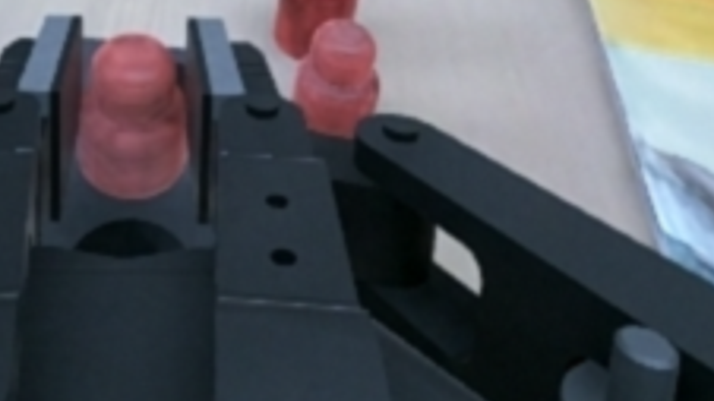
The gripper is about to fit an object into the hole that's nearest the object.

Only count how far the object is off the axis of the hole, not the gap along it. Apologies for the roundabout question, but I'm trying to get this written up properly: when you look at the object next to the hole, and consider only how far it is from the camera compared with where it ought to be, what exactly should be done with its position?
Move it closer to the camera

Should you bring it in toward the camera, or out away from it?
In toward the camera

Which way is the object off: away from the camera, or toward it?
away

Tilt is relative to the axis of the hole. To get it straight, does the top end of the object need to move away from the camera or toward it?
Away

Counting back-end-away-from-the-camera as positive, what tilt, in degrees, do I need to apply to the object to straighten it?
3 degrees
